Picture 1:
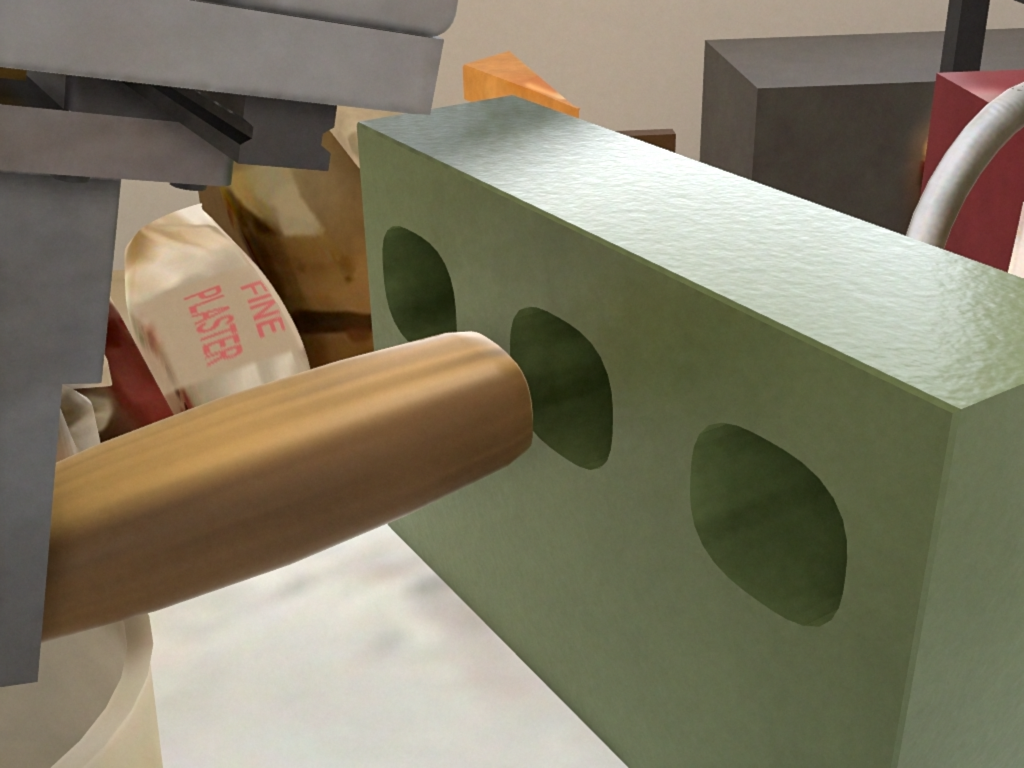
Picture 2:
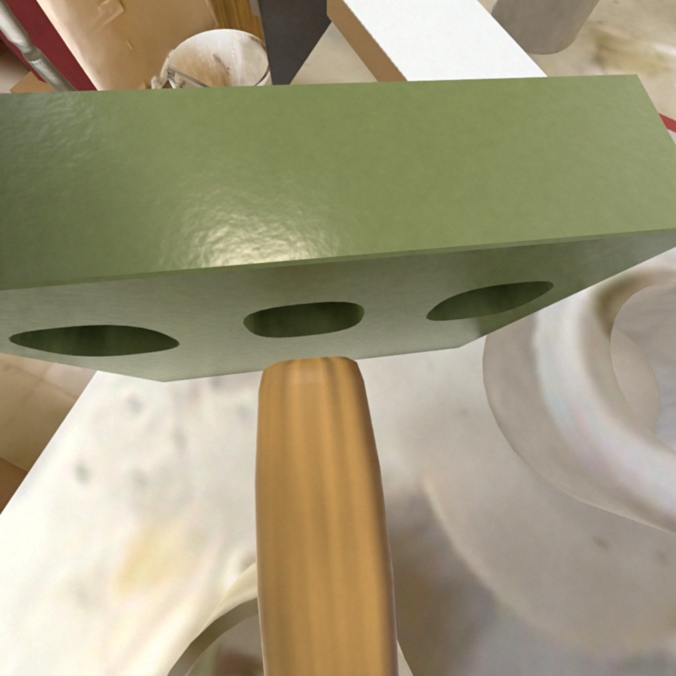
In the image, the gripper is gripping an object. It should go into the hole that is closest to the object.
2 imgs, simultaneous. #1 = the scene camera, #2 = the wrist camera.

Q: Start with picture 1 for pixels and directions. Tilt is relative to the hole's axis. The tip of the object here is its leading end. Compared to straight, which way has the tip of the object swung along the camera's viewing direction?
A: Toward the camera
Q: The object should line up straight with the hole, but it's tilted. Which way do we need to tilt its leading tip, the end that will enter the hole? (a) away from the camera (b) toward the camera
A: a
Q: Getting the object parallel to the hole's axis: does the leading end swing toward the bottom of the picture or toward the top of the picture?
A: Down
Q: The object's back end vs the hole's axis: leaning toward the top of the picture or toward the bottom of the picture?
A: Down
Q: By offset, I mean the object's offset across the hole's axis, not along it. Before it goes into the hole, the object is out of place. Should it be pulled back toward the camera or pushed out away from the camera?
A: Pushed out
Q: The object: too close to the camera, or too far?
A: Too close
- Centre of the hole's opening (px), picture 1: [558, 387]
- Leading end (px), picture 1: [504, 388]
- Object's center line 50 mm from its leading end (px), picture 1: [221, 491]
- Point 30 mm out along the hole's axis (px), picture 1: [407, 435]
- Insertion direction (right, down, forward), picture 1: [0.84, -0.26, 0.47]
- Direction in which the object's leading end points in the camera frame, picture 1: [0.85, -0.31, 0.42]
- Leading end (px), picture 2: [310, 361]
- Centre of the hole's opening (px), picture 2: [306, 322]
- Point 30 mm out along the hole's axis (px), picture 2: [318, 439]
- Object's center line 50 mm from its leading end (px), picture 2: [327, 591]
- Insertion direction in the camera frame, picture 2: [-0.13, -0.96, 0.25]
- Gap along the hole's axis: 11.4 mm
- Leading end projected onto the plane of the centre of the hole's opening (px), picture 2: [306, 318]
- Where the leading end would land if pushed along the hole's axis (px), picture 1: [559, 371]
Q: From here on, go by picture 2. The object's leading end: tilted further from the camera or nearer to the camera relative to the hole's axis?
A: Nearer
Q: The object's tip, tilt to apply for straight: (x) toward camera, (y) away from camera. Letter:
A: y
